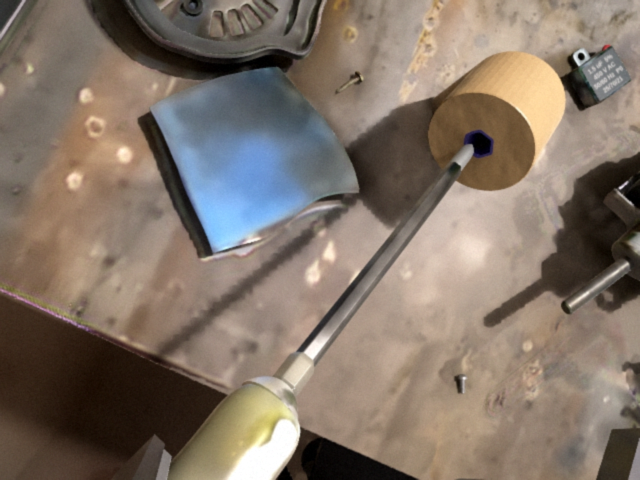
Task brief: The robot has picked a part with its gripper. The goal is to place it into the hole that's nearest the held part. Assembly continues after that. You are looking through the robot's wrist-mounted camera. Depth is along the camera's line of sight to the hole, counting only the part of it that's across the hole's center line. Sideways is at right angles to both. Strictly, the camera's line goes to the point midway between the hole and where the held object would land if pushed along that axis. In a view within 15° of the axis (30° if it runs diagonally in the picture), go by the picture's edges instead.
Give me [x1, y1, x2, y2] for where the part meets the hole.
[420, 110, 520, 210]
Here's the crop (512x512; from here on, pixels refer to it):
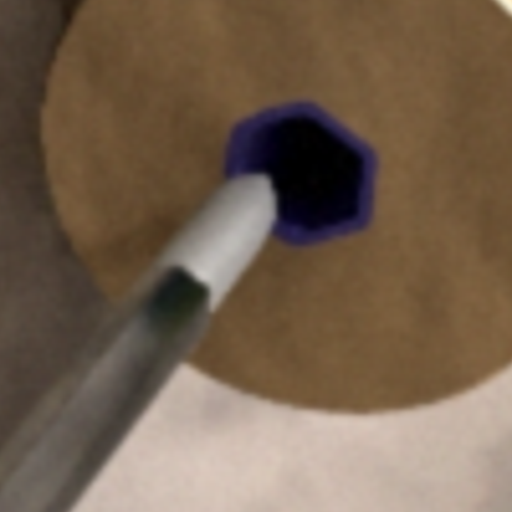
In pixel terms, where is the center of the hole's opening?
[301, 175]
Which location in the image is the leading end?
[263, 181]
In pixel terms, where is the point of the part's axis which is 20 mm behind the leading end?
[174, 296]
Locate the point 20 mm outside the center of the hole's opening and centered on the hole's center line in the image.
[210, 293]
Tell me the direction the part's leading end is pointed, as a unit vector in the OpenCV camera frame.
[0.54, -0.58, 0.61]
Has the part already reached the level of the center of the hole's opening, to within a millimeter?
Yes
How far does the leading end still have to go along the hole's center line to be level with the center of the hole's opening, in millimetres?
0.1 mm
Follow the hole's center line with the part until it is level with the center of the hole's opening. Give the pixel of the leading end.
[264, 180]
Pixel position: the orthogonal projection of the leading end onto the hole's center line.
[301, 175]
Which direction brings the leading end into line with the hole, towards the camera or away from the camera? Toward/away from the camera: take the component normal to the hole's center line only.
Towards
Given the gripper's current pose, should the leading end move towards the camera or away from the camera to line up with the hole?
Towards
